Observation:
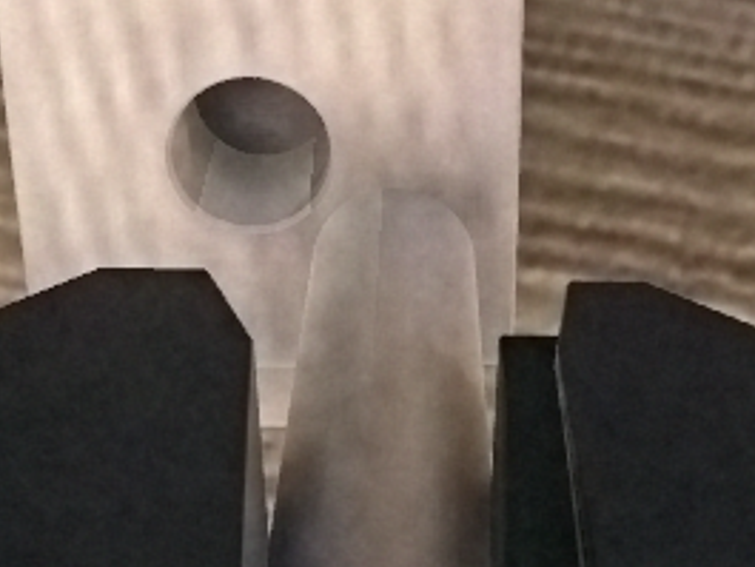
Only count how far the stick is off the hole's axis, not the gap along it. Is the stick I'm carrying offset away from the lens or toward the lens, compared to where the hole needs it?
It's offset away from the lens.
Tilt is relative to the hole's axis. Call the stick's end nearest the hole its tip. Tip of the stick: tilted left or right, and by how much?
Right by 1.6°
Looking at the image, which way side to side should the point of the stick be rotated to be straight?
Left
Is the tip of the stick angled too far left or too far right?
Too far right
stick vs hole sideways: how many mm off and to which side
8.9 mm, right
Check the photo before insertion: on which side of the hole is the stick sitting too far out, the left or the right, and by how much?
The right, 8.9 mm
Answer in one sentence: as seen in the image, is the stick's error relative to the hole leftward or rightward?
Its error is rightward.
